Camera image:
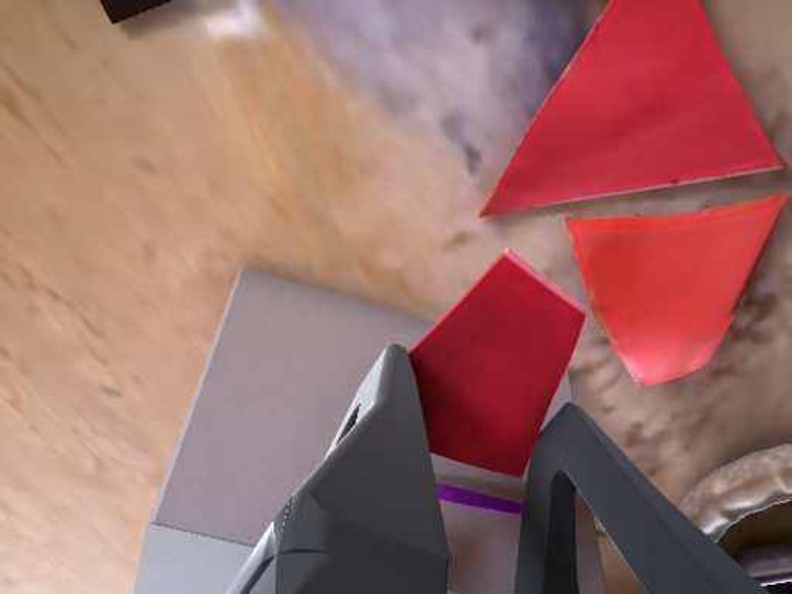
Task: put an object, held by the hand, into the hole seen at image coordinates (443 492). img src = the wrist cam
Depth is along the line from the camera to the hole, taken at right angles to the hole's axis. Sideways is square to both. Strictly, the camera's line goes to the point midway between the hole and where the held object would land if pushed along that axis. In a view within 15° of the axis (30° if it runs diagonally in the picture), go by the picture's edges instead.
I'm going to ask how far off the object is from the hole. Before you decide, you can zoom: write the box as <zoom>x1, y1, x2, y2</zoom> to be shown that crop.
<zoom>200, 144, 650, 594</zoom>
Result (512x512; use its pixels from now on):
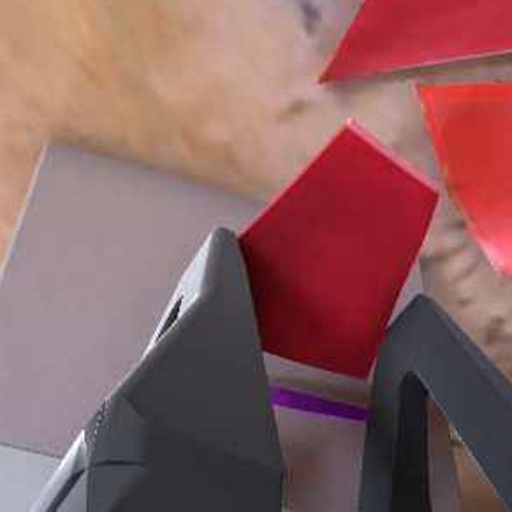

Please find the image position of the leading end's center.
(266, 350)

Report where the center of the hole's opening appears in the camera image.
(277, 396)

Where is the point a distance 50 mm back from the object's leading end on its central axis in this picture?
(391, 149)

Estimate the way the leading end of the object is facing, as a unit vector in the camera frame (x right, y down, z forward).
[-0.39, 0.75, 0.53]

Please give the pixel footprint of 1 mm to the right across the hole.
5.0

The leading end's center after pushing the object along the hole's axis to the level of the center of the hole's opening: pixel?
(242, 399)

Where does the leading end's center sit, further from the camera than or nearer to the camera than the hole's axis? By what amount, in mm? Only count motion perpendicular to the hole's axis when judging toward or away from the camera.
nearer, 5.3 mm

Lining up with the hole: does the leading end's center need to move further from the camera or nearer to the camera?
further

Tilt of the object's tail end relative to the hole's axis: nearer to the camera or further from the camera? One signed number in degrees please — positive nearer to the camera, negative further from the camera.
-3

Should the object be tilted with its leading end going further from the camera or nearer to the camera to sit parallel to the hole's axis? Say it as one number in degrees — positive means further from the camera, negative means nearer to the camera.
+3

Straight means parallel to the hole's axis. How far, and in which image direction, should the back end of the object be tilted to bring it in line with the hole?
5° to the left

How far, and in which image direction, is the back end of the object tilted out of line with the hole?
5° to the right
